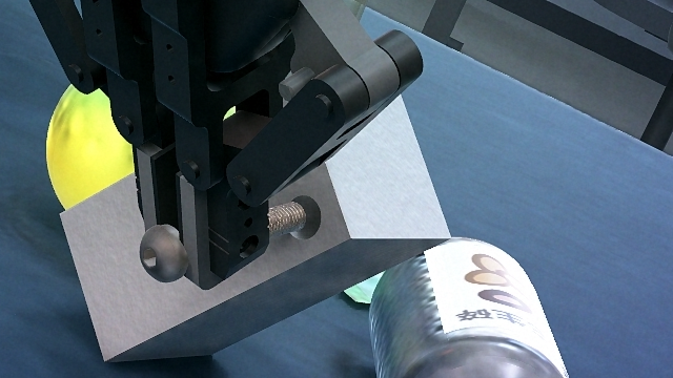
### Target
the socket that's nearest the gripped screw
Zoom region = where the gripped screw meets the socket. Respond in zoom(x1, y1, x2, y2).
zoom(250, 160, 360, 270)
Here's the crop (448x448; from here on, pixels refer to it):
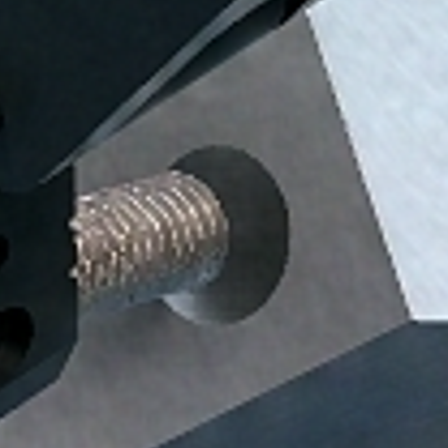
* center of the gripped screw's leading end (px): (193, 226)
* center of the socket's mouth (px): (216, 235)
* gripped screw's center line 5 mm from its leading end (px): (141, 241)
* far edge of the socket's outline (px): (142, 234)
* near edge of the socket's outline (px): (290, 236)
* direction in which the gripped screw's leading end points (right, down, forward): [0.66, -0.19, 0.72]
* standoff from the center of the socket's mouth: 2.0 mm
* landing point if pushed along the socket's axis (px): (211, 226)

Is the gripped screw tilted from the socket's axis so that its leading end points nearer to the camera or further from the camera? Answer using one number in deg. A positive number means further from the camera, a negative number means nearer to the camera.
-7.4

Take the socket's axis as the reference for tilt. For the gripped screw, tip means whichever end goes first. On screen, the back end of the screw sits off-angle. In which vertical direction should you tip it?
Up

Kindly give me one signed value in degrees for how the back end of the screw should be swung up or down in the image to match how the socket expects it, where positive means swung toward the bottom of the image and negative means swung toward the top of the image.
-11.8°
